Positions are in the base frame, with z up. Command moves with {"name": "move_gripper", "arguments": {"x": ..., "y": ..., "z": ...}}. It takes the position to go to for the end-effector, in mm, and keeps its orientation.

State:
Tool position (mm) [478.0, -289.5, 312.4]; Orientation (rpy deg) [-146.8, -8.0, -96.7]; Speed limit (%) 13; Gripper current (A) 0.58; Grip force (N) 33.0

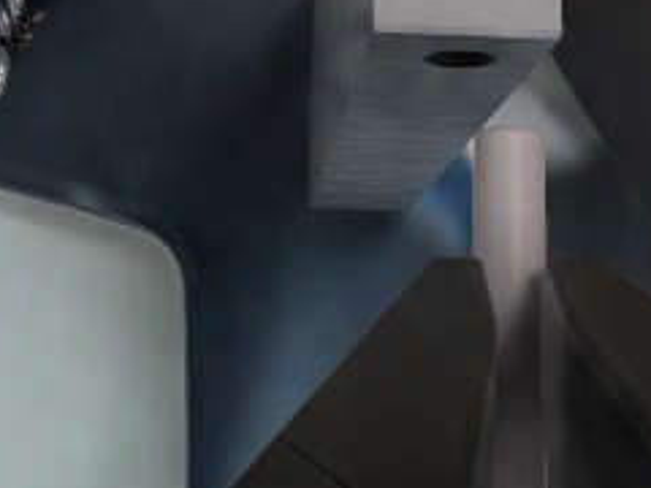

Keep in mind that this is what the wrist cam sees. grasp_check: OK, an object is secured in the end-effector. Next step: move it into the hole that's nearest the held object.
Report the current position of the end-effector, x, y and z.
[478.0, -289.5, 312.4]
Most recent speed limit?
13%
